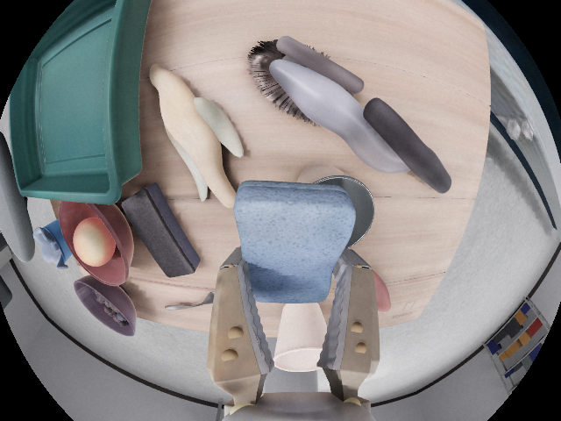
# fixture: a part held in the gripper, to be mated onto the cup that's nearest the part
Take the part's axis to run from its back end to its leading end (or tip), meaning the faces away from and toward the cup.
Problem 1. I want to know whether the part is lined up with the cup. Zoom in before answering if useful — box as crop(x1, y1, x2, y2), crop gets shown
crop(160, 121, 460, 421)
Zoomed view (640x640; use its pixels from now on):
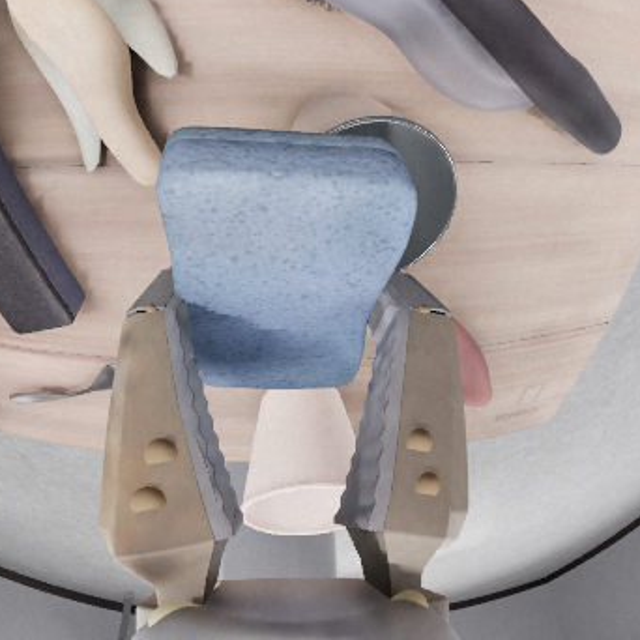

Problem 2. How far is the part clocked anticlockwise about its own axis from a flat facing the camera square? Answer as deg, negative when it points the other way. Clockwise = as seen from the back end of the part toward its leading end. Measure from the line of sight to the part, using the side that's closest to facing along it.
-3

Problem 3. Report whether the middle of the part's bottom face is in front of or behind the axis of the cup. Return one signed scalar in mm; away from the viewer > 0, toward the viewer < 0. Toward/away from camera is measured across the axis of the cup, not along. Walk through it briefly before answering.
Leading end at (279, 269), cup at (373, 206)
Gap along the axis ≈ 16.3 mm
Pushed straight on, it lands at (278, 243)
Its miss has a component of 10.9 px away from the viewer
Scale that way ≈ 2.39 px/mm
Offset = 10.9 / 2.39 = 4.6 mm
Final answer: 4.6

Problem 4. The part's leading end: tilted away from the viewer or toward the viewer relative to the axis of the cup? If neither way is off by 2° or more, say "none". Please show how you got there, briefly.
Leading end at (279, 269)
20 mm back along its center line: (281, 320)
If it were straight, that would be at (282, 309)
The difference has a component of 12.2 px away from the viewer
At about 2.51 px/mm, that's 12.2 / 2.51 = 4.9 mm
Its back end leans asin(4.9 / 20) = 14° that way, so its leading end points toward the viewer
Final answer: toward
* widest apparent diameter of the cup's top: 184 px
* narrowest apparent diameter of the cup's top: 157 px
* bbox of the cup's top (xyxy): [280, 115, 458, 281]
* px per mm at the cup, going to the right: 2.8
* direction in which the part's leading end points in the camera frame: [0.01, -0.65, 0.76]
